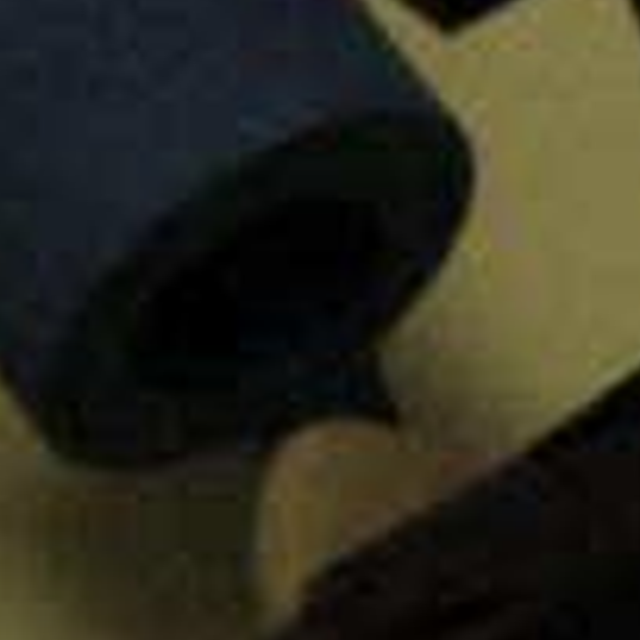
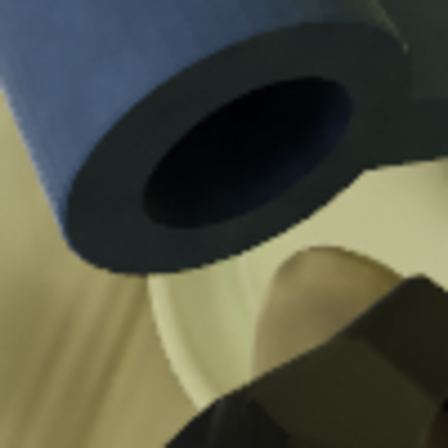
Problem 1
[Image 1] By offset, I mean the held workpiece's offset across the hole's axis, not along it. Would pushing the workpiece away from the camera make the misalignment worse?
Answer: Yes
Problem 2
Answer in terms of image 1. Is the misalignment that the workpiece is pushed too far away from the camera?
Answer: Yes
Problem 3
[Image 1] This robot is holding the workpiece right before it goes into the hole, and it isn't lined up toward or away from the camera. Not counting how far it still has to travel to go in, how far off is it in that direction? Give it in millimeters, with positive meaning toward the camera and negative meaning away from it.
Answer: -2.0 mm
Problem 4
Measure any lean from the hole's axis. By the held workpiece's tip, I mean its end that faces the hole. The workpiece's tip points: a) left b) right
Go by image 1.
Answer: b
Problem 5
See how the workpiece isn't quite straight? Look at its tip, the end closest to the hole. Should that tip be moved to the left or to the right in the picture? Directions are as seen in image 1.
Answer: Left
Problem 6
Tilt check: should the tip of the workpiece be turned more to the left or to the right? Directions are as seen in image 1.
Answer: left
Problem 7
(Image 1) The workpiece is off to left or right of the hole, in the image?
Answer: Left
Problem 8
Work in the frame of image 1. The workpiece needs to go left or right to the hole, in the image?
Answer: Right
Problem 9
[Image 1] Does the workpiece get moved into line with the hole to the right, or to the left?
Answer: right
